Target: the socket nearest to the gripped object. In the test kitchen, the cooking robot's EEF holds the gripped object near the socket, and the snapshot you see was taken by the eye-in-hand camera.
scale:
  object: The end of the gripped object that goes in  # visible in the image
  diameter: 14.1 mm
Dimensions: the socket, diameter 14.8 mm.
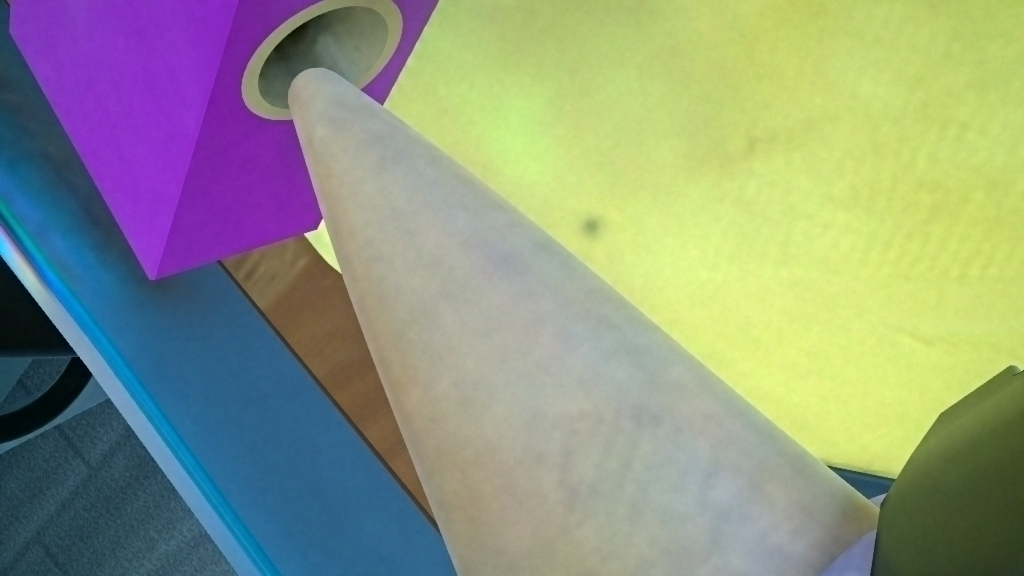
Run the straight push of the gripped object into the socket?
No. Tilt the gripped object's tail end 8 degrees further from the camera, pivoting on its leading end. Move the gripped object 3 mm to the right and 9 mm further from the camera. Then guide it straight in.
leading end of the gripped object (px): [305, 78]
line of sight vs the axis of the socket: 59 degrees
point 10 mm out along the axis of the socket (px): [375, 136]
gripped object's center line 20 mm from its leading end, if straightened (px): [422, 257]
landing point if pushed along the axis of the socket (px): [273, 29]
